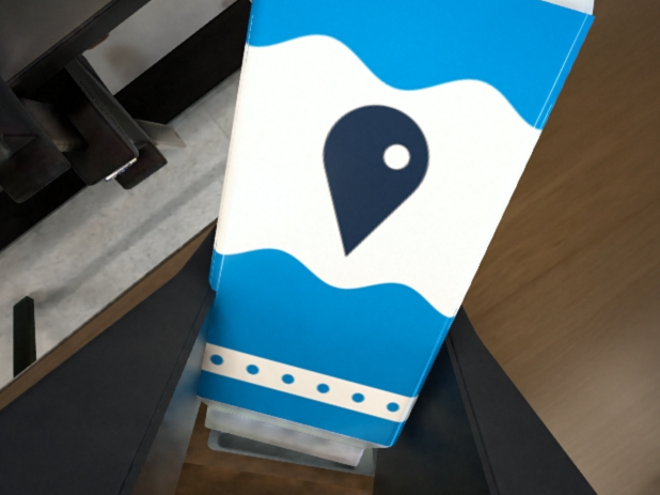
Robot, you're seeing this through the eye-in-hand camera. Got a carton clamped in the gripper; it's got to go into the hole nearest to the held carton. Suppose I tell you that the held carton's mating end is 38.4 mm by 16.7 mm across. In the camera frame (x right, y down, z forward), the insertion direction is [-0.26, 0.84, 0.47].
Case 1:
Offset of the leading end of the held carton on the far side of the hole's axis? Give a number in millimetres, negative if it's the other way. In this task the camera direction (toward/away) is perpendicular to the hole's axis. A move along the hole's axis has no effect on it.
-7.2

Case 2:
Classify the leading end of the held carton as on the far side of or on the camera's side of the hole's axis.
camera's side

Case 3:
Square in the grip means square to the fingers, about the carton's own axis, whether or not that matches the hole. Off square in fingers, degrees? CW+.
+6°

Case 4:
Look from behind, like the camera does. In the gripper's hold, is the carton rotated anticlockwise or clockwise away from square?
It's rotated clockwise by 6 degrees.

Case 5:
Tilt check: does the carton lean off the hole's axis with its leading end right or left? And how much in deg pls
right, 1 deg

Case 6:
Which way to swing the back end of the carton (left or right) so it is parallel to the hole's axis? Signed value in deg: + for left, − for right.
-1

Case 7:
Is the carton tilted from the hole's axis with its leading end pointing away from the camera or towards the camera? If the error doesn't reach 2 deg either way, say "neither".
neither

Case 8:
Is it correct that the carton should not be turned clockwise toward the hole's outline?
Yes

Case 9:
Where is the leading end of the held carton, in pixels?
[281, 444]

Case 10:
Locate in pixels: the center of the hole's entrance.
[298, 430]

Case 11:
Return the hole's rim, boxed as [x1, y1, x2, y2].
[216, 391, 375, 473]

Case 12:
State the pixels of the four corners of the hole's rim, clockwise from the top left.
[227, 391], [369, 416], [375, 473], [216, 448]

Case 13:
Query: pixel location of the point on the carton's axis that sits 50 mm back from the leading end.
[331, 274]

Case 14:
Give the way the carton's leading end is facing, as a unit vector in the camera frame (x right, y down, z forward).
[-0.24, 0.85, 0.47]

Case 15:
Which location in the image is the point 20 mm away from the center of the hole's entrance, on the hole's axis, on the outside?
[318, 374]

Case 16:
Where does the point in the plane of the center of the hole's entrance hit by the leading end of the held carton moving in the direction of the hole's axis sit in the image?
[279, 449]
